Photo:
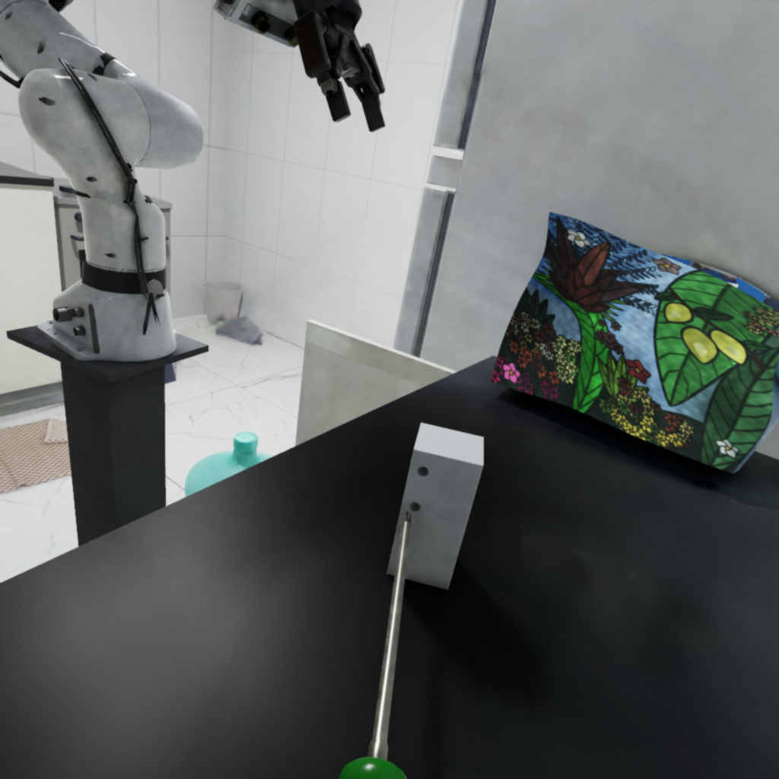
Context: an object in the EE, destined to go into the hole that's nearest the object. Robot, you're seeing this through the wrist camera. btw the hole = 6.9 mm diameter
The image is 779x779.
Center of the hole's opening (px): x=414, y=506
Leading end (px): x=407, y=511
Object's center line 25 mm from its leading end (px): x=404, y=538
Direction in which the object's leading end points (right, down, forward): [0.11, -0.38, 0.92]
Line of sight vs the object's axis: 36°
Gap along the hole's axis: 8.4 mm
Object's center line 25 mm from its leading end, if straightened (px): x=401, y=537
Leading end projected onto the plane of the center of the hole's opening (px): x=409, y=504

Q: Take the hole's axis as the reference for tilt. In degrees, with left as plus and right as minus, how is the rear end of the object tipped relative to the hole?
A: -4°

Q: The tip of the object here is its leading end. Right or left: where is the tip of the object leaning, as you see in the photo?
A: left

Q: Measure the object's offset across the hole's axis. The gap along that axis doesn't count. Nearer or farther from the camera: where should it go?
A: farther

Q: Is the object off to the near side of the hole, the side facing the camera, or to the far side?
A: near
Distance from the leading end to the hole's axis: 3.7 mm
